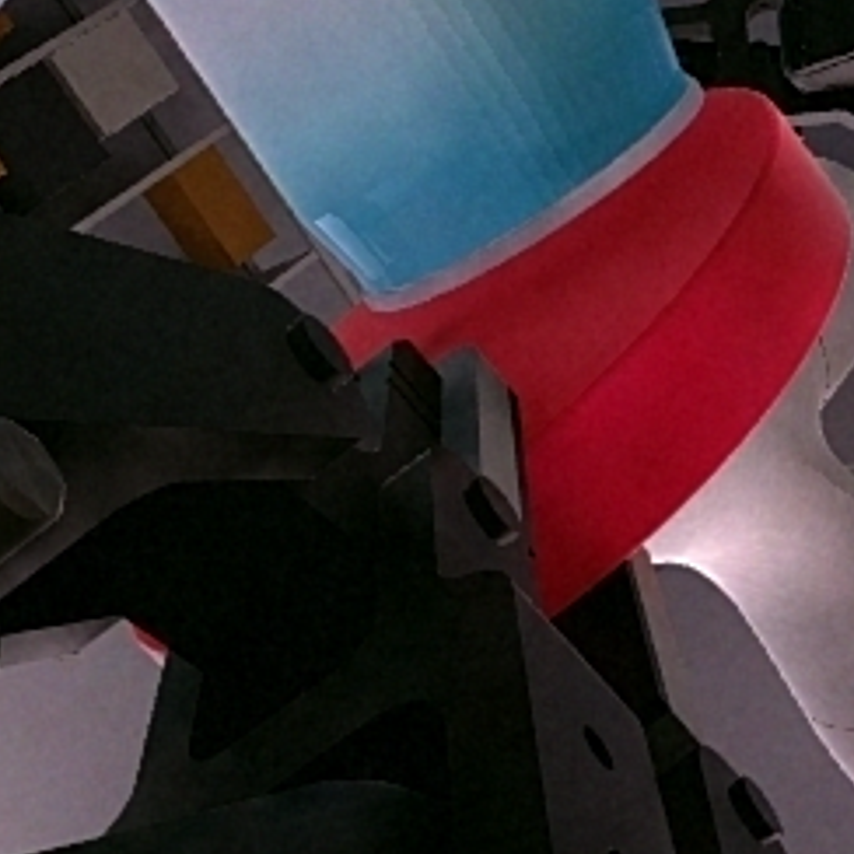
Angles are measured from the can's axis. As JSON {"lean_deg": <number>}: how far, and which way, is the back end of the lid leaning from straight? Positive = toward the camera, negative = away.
{"lean_deg": -2.8}
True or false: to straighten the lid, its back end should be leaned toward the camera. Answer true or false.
true
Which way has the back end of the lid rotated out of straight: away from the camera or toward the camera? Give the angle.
Away from the camera, 2.8°
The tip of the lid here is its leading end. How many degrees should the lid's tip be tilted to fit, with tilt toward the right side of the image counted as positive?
5.8°
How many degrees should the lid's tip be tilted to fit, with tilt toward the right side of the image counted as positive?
5.8°
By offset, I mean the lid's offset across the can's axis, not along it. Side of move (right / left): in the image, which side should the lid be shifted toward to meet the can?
Right
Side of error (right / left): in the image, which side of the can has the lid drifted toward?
Left
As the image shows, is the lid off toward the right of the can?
No
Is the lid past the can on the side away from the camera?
No
